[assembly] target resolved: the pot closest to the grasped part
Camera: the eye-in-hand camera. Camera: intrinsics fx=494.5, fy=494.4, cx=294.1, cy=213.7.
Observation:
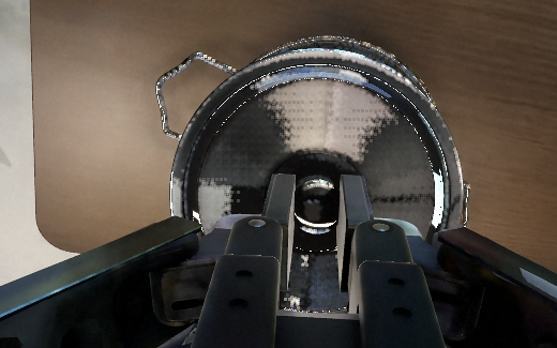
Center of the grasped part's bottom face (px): [316, 200]
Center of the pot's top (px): [324, 164]
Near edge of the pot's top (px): [290, 40]
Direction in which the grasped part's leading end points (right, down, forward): [0.01, -0.20, 0.98]
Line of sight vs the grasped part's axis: 10°
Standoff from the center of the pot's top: 38.3 mm
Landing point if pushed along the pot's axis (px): [308, 166]
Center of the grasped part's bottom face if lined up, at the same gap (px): [336, 198]
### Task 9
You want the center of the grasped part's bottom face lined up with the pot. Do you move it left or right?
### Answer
Right
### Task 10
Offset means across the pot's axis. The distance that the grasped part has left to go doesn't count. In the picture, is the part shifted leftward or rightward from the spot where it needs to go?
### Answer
It's shifted leftward.
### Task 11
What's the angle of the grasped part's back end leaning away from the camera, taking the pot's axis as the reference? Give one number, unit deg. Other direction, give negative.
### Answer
-12
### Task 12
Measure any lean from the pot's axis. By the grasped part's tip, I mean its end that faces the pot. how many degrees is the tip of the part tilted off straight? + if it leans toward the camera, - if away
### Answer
-12°
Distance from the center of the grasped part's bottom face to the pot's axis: 7.0 mm
